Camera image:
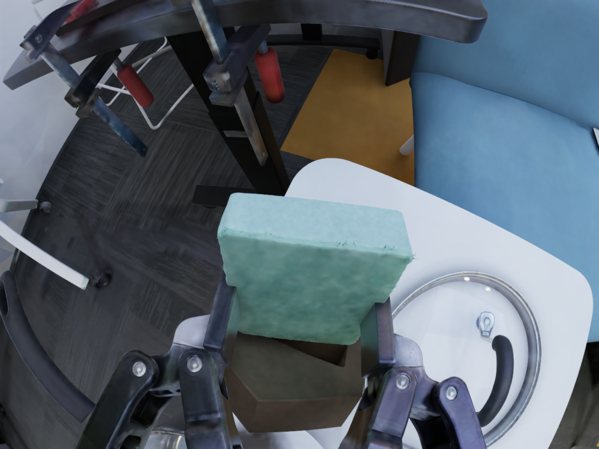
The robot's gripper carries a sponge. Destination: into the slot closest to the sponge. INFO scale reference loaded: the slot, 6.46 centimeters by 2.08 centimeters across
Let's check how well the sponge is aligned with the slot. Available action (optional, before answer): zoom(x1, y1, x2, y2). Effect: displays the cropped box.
zoom(180, 140, 440, 400)
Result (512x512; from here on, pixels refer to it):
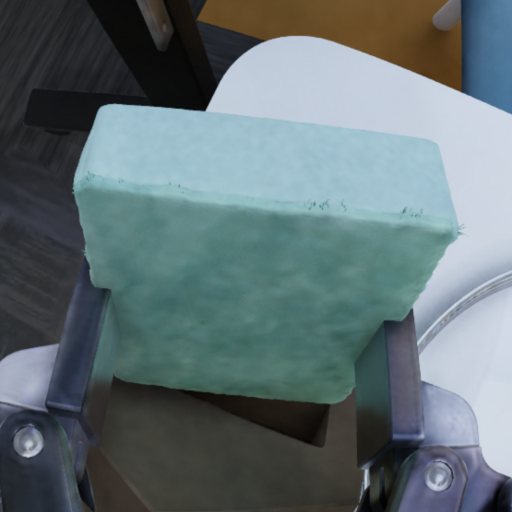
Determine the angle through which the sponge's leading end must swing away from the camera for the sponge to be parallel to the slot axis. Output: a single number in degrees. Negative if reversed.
-29
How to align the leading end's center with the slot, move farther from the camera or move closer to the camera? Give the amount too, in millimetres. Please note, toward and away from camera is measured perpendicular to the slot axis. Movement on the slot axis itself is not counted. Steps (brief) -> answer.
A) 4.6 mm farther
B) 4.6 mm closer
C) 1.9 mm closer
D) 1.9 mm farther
Leading end at [230, 368], slot at [224, 386]
Gap along the axis ≈ 10.9 mm
Pushed straight in, it lands at [221, 396]
Its miss has a component of 10.3 px closer to the camera
Scale that way ≈ 2.23 px/mm
Offset = 10.3 / 2.23 = 4.6 mm
Answer: A
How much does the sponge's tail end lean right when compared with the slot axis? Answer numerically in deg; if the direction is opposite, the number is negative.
-2
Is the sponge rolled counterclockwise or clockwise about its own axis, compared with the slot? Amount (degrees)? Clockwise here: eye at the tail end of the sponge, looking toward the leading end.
Counterclockwise, 18 degrees
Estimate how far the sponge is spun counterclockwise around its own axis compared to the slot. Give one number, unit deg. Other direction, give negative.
18
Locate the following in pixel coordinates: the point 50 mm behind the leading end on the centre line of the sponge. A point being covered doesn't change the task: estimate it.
[251, 271]
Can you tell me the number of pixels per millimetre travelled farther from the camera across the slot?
2.2
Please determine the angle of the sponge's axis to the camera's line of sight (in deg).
23 degrees
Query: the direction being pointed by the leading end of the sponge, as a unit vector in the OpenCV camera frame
[-0.09, 0.68, 0.72]
